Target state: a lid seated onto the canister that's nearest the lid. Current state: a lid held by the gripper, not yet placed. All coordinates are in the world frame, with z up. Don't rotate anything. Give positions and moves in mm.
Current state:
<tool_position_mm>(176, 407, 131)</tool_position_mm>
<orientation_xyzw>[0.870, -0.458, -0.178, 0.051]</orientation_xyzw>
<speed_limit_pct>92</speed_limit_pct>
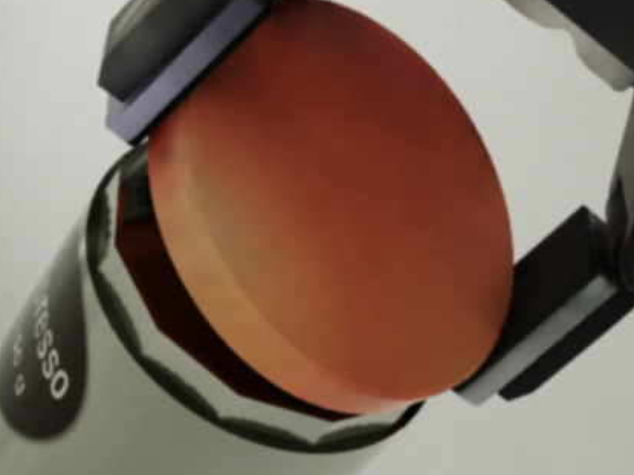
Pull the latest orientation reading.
[0.870, -0.458, -0.178, 0.051]

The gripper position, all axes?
(176, 407, 131)
